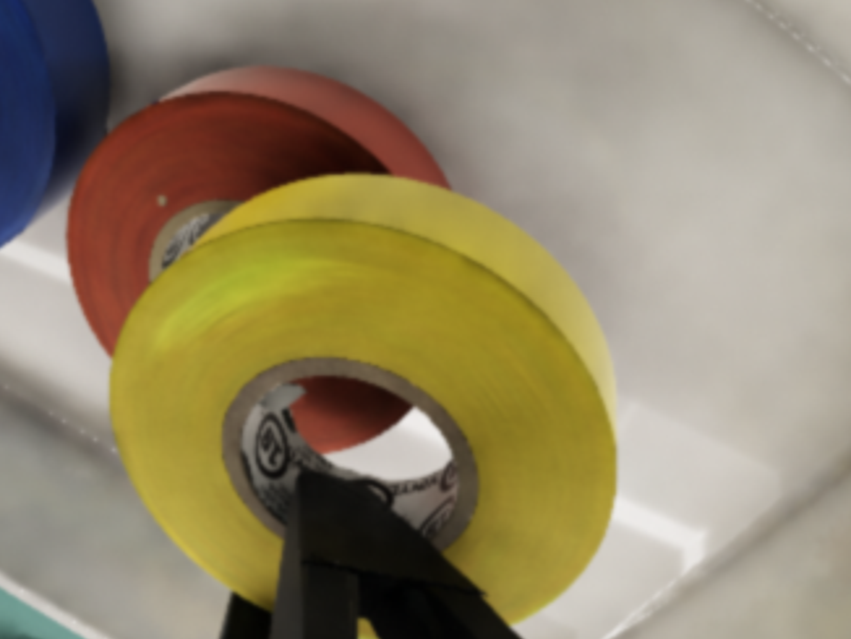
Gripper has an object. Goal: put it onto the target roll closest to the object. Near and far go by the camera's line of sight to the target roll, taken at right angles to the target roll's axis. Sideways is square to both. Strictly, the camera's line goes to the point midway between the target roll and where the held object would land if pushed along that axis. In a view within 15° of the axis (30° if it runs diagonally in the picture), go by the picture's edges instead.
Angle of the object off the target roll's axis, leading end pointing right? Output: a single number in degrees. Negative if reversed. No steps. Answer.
0
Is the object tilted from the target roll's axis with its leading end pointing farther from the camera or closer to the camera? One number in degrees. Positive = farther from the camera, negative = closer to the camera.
4
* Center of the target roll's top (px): (239, 295)
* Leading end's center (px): (376, 402)
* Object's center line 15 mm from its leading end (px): (351, 459)
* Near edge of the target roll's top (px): (336, 125)
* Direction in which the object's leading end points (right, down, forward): [0.25, -0.65, 0.72]
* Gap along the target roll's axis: 14.6 mm
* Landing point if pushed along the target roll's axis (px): (399, 353)
